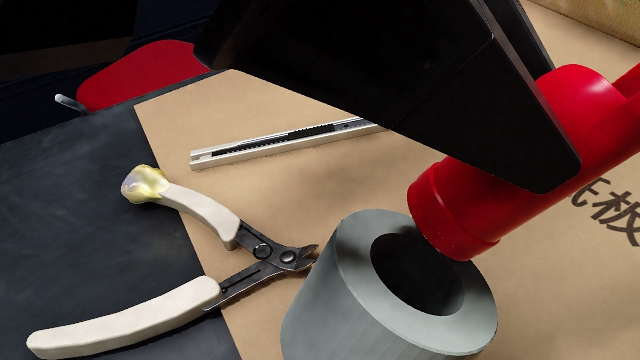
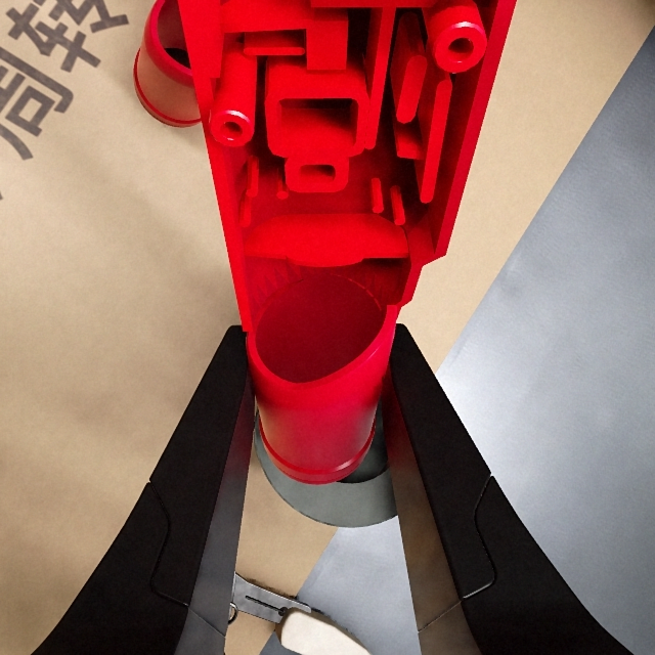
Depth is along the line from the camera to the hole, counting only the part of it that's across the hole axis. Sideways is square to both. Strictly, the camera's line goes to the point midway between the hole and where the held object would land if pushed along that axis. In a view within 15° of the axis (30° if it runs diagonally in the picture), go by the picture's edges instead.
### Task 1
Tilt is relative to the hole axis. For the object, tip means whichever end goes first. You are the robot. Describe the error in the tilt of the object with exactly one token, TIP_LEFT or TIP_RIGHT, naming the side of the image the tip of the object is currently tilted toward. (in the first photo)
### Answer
TIP_LEFT
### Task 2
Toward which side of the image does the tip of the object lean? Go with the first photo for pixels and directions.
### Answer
Left
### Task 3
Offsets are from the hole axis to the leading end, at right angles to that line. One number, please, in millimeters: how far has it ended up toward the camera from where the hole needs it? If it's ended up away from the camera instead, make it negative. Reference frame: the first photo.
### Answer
-8.6 mm
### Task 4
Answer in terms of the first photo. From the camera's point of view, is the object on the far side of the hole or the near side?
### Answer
The far side
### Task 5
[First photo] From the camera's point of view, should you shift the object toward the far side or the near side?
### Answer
The near side
